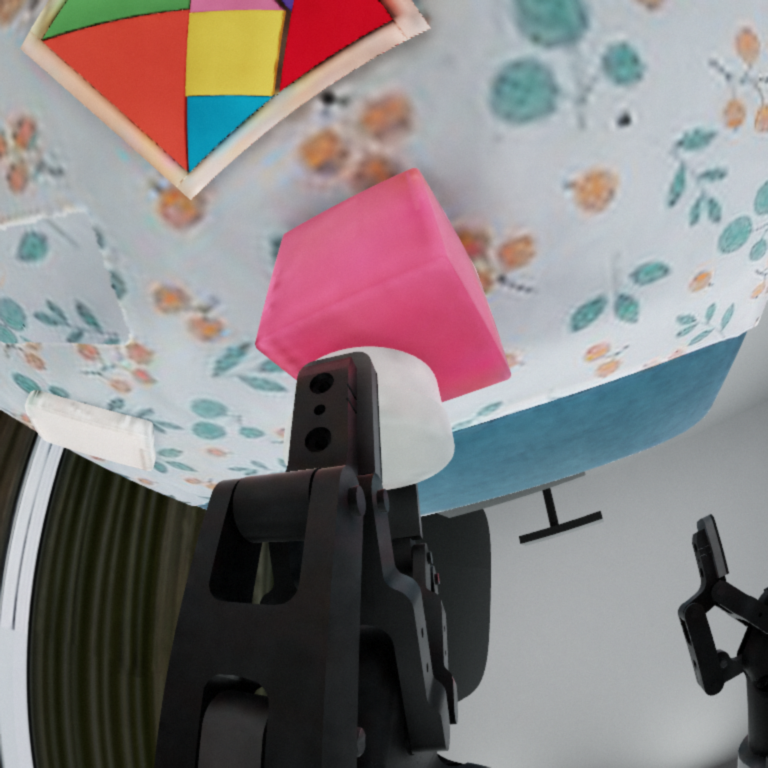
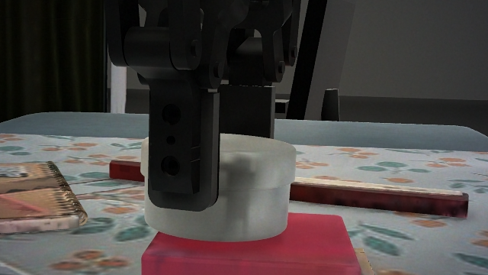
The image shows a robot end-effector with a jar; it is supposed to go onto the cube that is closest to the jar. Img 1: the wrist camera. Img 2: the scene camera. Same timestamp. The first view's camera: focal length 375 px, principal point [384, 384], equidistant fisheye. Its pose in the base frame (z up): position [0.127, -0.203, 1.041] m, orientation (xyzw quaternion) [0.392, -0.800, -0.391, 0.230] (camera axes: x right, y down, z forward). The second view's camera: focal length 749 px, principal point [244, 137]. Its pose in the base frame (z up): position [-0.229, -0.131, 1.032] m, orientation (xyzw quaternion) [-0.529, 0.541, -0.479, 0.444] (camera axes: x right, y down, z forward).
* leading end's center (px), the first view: [366, 390]
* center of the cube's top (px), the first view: [394, 363]
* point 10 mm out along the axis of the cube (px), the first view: [396, 386]
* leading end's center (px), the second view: [215, 224]
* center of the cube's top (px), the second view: [255, 232]
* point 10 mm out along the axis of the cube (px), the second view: [256, 205]
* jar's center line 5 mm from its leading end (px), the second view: [216, 210]
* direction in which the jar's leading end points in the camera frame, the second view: [-0.05, 0.99, 0.13]
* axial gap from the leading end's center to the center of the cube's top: 3.5 mm
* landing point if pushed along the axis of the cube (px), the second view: [215, 233]
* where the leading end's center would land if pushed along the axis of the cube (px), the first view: [366, 383]
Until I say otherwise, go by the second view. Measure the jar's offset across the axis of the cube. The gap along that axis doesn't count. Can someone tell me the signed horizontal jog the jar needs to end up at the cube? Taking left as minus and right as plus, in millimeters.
+14.6 mm
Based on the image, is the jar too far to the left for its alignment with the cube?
Yes
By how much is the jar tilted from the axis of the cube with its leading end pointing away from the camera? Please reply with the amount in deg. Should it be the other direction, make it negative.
-1
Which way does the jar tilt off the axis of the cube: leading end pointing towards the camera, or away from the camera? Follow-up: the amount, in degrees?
towards, 1 degree
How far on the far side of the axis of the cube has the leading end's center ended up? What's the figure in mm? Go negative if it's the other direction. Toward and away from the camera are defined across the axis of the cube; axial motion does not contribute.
-2.9
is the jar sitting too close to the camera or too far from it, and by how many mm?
too close to the camera, 2.9 mm
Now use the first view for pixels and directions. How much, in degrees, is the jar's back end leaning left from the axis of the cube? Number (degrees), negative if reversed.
0
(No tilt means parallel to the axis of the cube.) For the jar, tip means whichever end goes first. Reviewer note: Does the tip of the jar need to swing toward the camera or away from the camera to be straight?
The tip needs to swing 2° toward the camera.
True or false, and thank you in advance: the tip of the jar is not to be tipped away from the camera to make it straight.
True
